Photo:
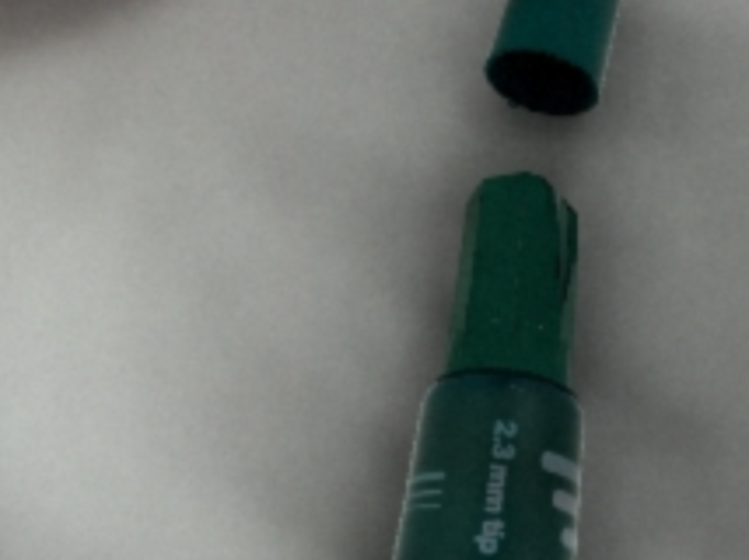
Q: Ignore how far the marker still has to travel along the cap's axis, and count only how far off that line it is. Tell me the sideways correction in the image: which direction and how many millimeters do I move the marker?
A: Left, 3 mm
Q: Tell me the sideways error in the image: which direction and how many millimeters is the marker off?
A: Right, 3 mm
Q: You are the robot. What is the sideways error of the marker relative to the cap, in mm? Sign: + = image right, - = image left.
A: +3 mm
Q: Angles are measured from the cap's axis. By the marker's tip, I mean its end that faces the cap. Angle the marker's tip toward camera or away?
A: toward
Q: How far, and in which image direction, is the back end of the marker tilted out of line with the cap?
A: 9° to the right
